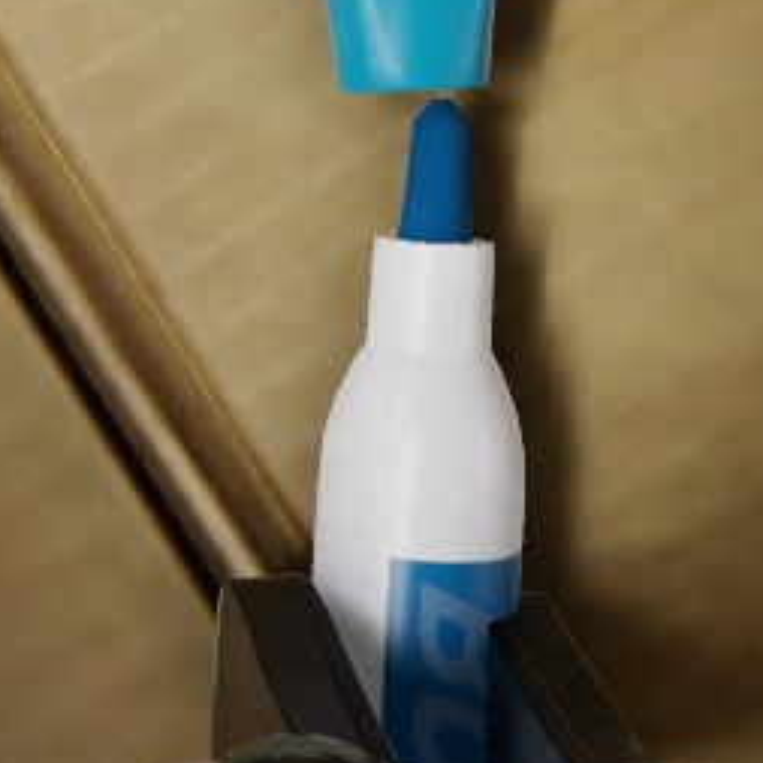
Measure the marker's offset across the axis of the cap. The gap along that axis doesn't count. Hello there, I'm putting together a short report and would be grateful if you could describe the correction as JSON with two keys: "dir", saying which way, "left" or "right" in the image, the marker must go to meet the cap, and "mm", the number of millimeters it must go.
{"dir": "left", "mm": 2.4}
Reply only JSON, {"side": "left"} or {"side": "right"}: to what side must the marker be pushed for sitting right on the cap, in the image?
{"side": "left"}
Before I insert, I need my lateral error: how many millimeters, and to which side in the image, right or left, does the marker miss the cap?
2.4 mm, right
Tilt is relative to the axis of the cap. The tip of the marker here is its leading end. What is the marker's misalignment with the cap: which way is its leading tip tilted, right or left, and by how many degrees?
Right, 5 degrees
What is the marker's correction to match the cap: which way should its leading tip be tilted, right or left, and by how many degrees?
Left, 5 degrees
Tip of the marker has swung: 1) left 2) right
2
